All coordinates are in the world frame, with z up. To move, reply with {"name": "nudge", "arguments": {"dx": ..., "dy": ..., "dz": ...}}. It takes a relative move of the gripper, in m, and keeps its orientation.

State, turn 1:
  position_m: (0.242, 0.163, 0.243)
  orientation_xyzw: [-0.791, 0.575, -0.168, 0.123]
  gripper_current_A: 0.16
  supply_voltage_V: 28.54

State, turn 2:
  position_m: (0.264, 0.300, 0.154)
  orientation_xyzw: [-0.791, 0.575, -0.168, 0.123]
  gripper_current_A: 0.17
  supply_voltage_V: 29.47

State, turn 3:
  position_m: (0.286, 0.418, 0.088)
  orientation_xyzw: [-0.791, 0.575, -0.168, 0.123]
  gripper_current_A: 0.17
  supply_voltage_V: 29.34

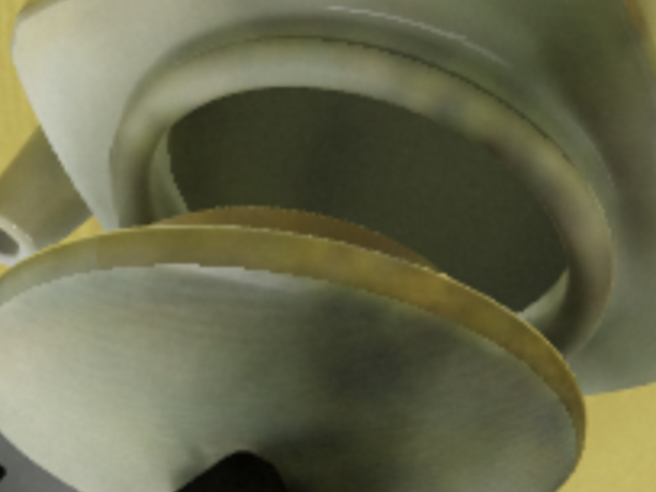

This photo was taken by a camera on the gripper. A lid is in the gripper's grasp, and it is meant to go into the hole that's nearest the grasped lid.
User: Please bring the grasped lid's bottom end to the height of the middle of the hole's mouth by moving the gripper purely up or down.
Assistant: {"name": "nudge", "arguments": {"dx": 0.000, "dy": 0.000, "dz": -0.004}}

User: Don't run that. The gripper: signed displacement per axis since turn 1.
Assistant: (0.044, 0.255, -0.155)
